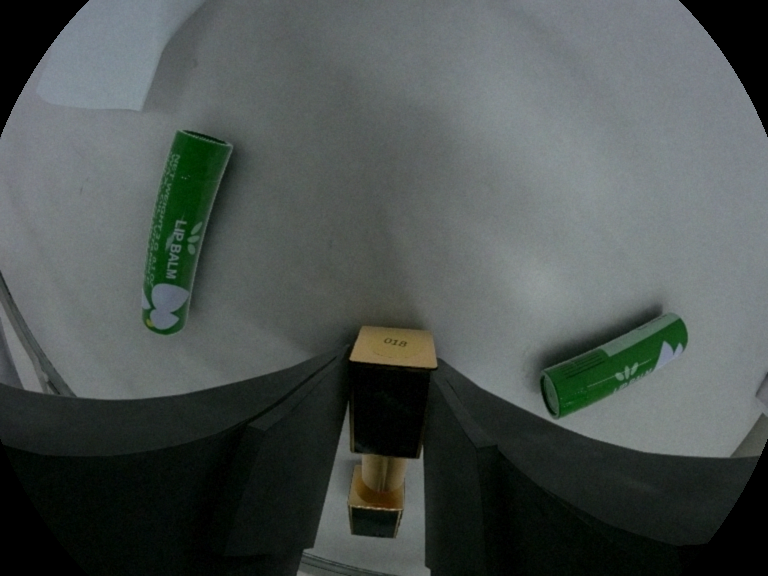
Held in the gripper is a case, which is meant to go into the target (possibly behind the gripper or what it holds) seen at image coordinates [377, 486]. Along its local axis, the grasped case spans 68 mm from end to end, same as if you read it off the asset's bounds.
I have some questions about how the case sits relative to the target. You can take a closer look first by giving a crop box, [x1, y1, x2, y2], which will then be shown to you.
[270, 330, 470, 530]
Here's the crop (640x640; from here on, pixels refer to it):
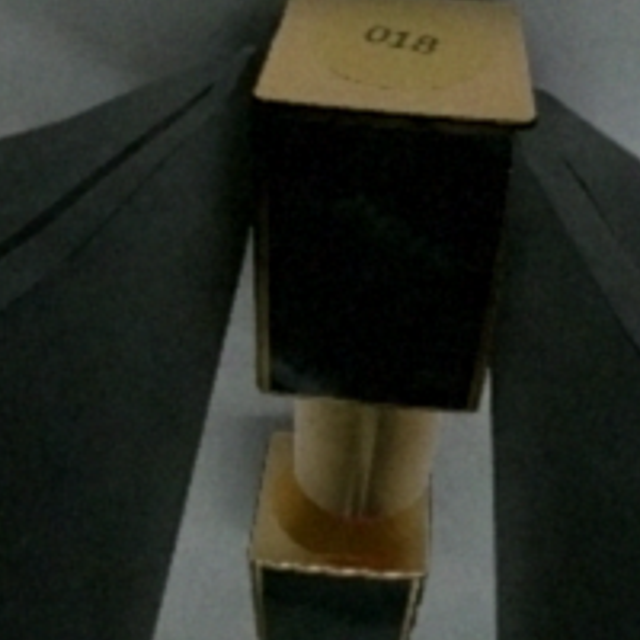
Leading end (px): (360,487)
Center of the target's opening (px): (344,500)
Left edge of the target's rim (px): (272,493)
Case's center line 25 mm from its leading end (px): (372,369)
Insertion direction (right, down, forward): [-0.05, 0.95, 0.32]
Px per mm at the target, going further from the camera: 5.9
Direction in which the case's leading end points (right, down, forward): [-0.06, 0.96, 0.28]
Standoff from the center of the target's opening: 0.005 m
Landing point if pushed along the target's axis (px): (358,504)
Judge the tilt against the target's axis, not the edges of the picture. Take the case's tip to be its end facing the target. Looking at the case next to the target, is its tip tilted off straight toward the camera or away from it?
Its tip is tilted off toward the camera.
